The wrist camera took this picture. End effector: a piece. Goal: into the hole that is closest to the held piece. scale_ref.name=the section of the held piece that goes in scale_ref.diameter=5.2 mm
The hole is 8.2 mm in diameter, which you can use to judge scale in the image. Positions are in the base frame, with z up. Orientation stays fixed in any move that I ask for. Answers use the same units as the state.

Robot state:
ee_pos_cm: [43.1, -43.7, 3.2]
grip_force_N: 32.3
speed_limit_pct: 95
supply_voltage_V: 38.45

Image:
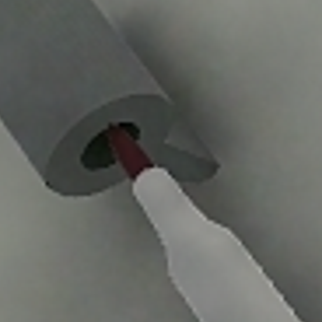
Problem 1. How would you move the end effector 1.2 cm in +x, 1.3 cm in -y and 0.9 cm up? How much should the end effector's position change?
[1.2, -1.3, 0.9]

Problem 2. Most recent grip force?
32.3 N
